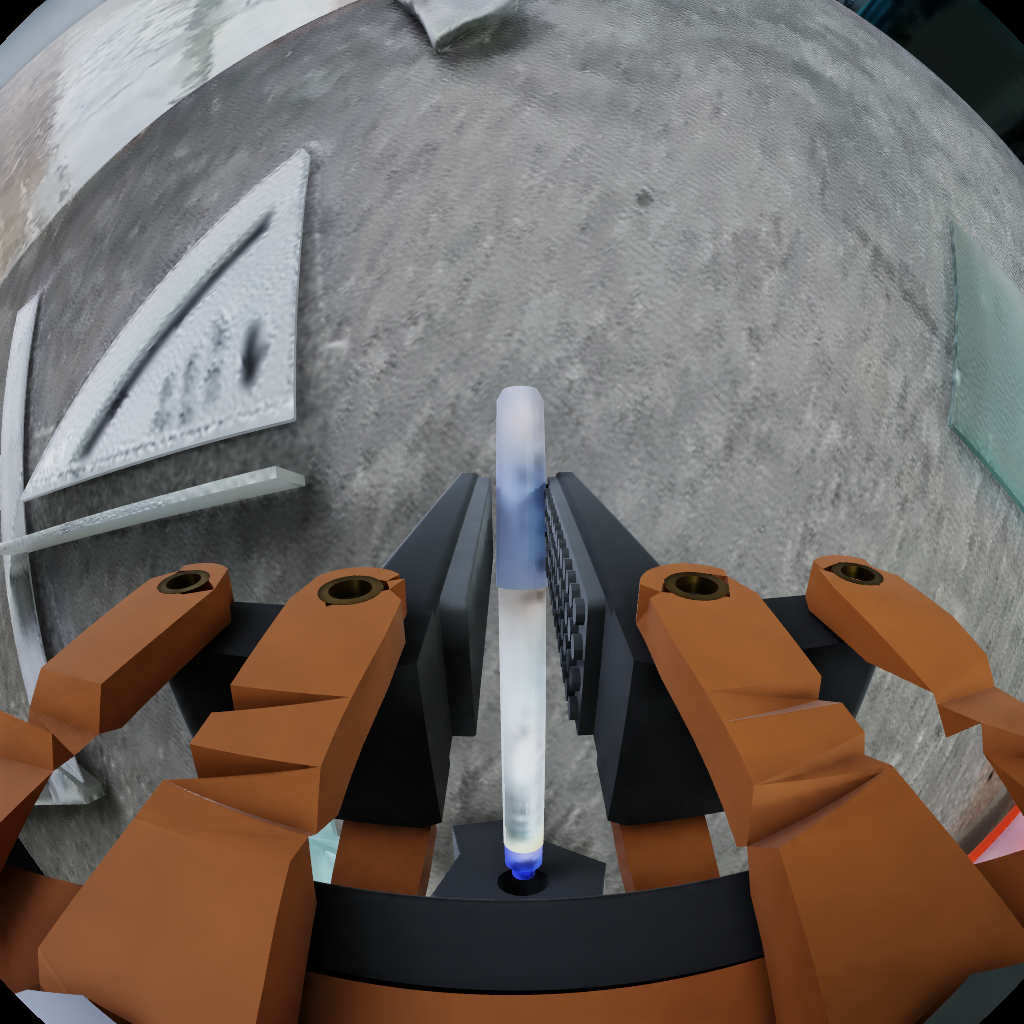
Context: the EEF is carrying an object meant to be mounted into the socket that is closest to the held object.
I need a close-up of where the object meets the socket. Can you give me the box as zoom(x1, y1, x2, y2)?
zoom(420, 770, 610, 960)
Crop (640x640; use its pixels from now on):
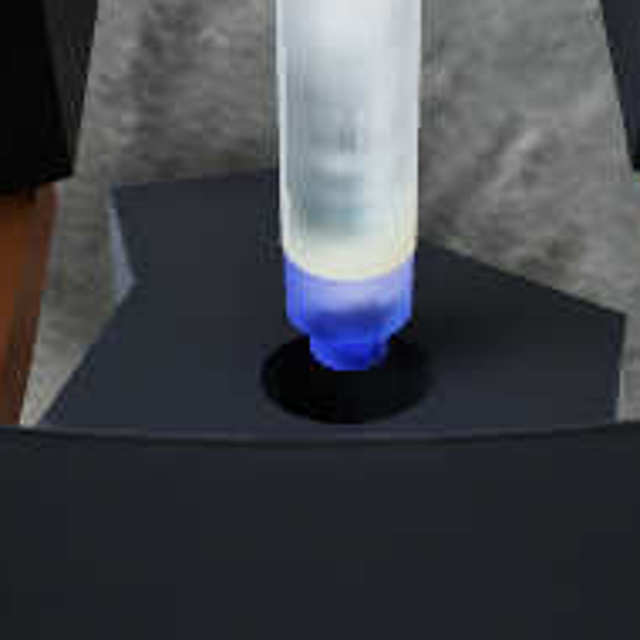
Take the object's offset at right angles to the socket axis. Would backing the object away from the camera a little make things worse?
Yes
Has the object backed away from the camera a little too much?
Yes
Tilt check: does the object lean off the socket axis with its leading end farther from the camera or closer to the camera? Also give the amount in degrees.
9° farther
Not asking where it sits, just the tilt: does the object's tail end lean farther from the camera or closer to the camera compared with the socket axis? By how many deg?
9° closer
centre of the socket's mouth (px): (347, 374)
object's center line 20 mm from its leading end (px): (349, 179)
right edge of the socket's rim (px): (435, 372)
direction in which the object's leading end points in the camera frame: [0.01, 1.00, 0.02]
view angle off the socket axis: 53°
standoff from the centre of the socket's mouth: 1.5 mm
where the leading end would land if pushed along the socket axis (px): (349, 359)
